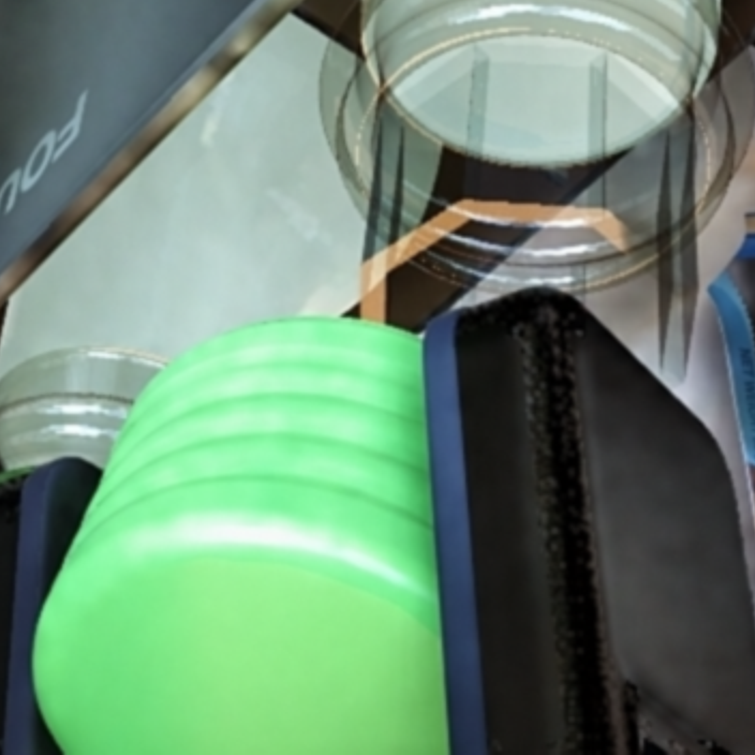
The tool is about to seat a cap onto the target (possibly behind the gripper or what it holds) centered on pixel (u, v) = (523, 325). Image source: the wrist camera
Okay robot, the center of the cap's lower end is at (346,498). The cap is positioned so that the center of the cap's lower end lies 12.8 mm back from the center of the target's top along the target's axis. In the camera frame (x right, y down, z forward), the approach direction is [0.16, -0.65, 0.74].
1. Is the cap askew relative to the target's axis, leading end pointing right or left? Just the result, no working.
right
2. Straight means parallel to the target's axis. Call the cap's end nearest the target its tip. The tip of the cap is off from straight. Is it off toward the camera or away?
away
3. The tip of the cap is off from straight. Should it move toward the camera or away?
toward
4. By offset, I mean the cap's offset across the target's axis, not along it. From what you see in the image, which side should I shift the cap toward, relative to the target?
The right
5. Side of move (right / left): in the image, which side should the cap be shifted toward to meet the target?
Right
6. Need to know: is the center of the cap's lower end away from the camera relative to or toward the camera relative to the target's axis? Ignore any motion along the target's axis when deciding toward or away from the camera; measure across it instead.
away
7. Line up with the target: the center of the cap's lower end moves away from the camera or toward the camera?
toward
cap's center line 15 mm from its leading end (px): (287,697)
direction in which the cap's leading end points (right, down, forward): [0.25, -0.50, 0.83]
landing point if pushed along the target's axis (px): (367,329)
